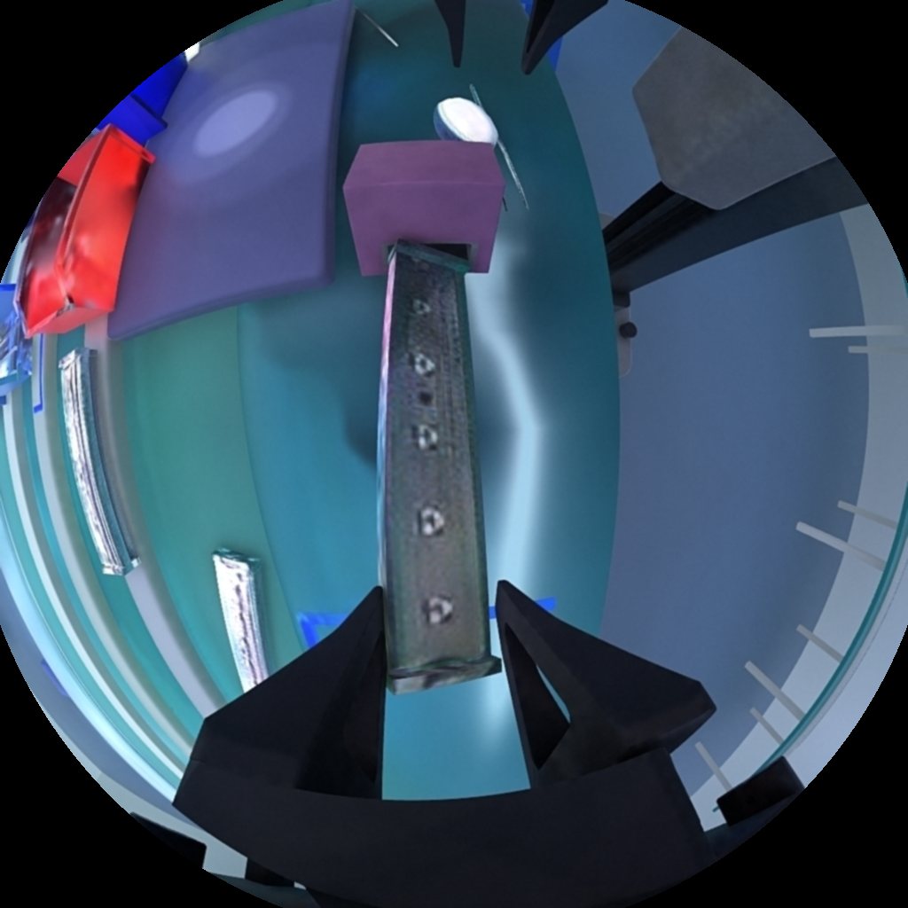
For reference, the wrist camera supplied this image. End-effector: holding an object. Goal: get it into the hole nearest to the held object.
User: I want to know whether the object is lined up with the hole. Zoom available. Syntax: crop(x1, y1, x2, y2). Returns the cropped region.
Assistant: crop(260, 210, 660, 610)
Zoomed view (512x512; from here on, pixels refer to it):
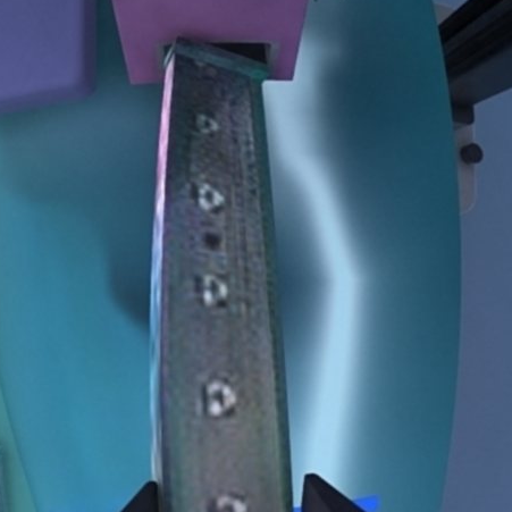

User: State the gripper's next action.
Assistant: Twist the object 24° counterclockwise, as seen from its back end. Then slide it straight in.

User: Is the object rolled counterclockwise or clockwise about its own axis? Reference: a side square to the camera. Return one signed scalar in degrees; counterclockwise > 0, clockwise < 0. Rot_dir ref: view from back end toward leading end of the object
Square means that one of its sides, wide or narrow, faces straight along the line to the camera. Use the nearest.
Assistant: -24

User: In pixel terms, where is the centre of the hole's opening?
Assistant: (217, 58)

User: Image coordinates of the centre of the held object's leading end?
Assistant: (217, 60)

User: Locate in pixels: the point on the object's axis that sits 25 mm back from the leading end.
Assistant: (217, 102)

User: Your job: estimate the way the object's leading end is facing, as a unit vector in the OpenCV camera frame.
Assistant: [-0.05, -0.95, 0.29]

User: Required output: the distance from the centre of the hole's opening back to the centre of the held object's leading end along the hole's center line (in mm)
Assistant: 2.1

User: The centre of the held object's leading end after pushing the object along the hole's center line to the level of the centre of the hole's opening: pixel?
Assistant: (217, 57)

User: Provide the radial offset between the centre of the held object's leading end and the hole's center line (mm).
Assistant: 0.2

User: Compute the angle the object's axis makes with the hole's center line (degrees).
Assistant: 2
